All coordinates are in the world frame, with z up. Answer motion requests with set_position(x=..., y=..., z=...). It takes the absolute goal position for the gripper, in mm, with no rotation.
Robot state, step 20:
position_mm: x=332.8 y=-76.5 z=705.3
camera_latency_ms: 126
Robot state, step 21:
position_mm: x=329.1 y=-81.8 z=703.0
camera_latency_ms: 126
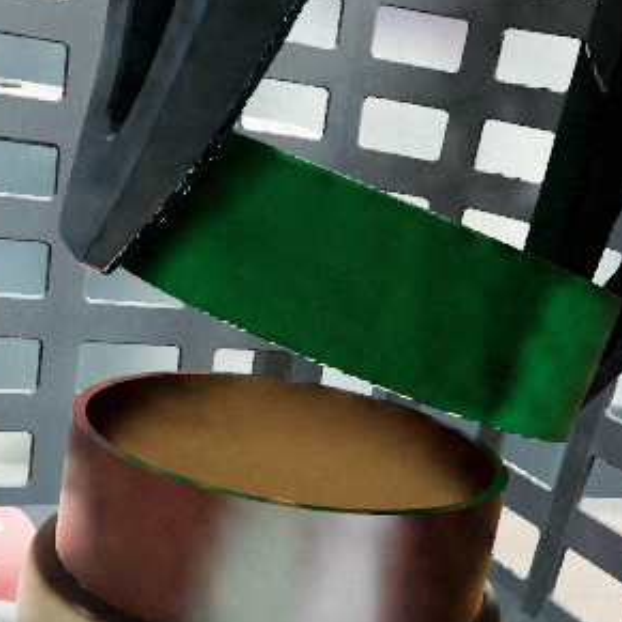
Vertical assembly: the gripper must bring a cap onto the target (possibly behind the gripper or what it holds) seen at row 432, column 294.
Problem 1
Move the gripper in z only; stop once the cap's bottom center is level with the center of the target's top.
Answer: set_position(x=329.1, y=-81.8, z=691.2)
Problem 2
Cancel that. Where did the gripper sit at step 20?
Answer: x=332.8 y=-76.5 z=705.3
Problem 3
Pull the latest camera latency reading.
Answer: 126 ms
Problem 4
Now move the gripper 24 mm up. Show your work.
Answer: Now at x=329.1 y=-81.8 z=703.0
Move by x=0.0 y=0.0 z=24.0
x: 329.1 + 0.0 = 329.1
y: -81.8 + 0.0 = -81.8
z: 703.0 + 24.0 = 727.0
So: set_position(x=329.1, y=-81.8, z=727.0)
